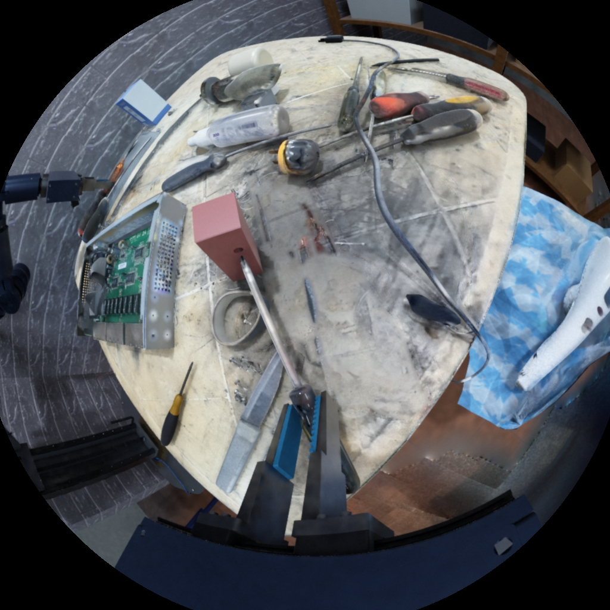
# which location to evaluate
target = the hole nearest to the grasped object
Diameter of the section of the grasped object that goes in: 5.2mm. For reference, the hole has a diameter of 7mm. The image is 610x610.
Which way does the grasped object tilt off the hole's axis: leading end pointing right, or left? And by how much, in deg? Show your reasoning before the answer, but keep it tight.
Leading end at [241, 255]
50 mm back along its center line: [267, 320]
If it were straight, that would be at [257, 323]
The difference has a component of 10.9 px right
At about 1.53 px/mm, that's 10.9 / 1.53 = 7.1 mm
Its rear end leans asin(7.1 / 50) = 8° that way, so its leading end points left
Final answer: Left, 8°

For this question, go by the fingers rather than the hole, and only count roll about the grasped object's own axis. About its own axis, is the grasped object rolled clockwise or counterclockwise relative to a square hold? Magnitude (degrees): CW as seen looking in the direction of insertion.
Hard to tell from this view: probably between 25° clockwise and 39° counterclockwise. A closer look or another angle would help.

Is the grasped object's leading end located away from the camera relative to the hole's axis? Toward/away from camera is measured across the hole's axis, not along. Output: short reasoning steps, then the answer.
Leading end at [241, 255], hole at [238, 250]
Gap along the axis ≈ 1.1 mm
Pushed straight in, it lands at [240, 254]
Its miss has a component of 4.7 px away from the camera
Scale that way ≈ 0.65 px/mm
Offset = 4.7 / 0.65 = 7.2 mm
Final answer: Yes

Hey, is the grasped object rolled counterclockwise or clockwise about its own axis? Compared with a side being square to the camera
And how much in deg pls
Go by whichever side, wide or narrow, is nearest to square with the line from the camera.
Can't tell exactly from this view: somewhere between 25° clockwise and 39° counterclockwise. I'd look again from closer, or from another side.
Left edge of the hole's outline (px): [233, 251]
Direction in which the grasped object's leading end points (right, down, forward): [-0.42, -0.89, 0.16]
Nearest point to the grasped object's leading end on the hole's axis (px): [238, 251]
